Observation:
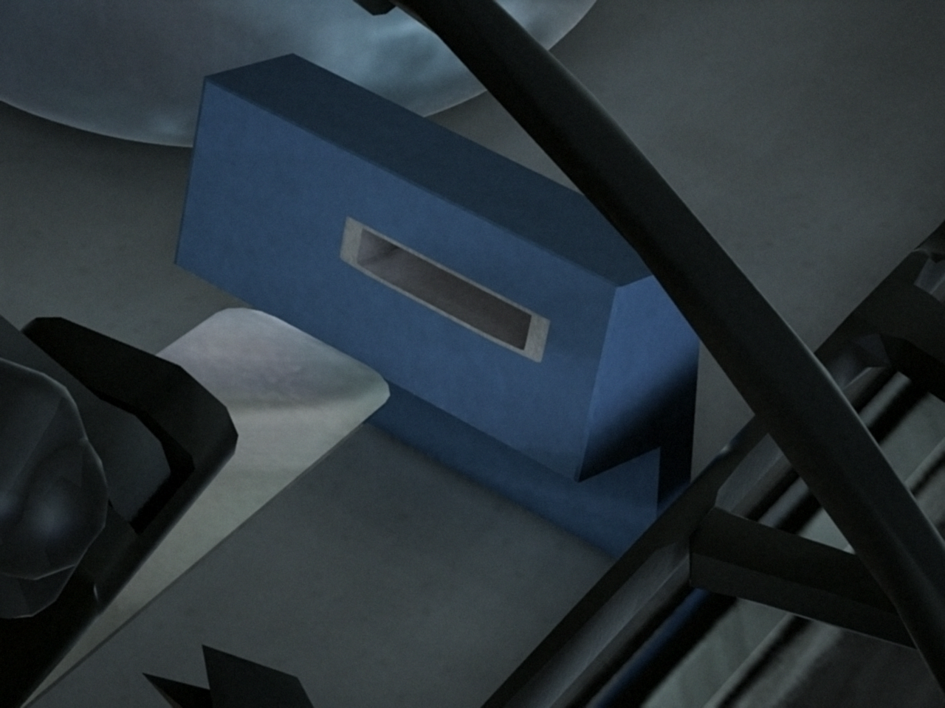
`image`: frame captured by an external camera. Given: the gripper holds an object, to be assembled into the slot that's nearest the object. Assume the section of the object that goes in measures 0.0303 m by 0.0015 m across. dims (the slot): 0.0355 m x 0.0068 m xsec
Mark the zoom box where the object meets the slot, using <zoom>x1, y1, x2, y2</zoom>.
<zoom>110, 40, 680, 610</zoom>
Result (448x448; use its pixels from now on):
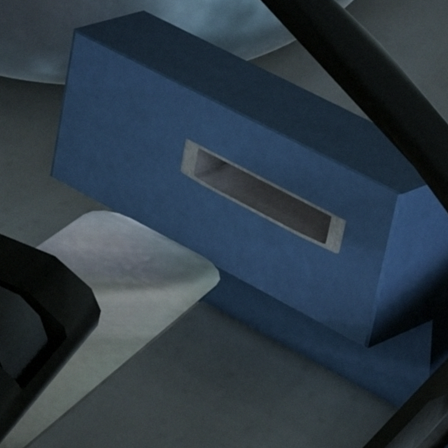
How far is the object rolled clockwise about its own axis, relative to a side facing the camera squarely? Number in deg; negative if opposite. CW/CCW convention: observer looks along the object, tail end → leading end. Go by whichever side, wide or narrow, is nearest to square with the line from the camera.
-29
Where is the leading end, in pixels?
[165, 239]
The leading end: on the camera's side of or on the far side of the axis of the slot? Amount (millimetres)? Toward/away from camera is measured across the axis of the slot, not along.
1.4 mm to the camera's side
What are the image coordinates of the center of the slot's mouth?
[261, 196]
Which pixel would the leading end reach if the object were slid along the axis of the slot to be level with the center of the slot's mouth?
[268, 202]
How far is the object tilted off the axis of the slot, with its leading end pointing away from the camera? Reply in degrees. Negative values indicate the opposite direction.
9
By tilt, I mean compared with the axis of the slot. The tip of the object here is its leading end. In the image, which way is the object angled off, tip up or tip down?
Tip up
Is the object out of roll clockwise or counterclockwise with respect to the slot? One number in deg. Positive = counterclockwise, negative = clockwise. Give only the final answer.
-8
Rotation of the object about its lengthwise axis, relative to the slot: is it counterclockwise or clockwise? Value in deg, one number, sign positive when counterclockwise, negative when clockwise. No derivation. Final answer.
-8
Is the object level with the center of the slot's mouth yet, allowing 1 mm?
No
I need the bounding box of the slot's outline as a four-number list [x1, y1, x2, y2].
[193, 147, 331, 246]
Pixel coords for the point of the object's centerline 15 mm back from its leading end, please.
[128, 268]
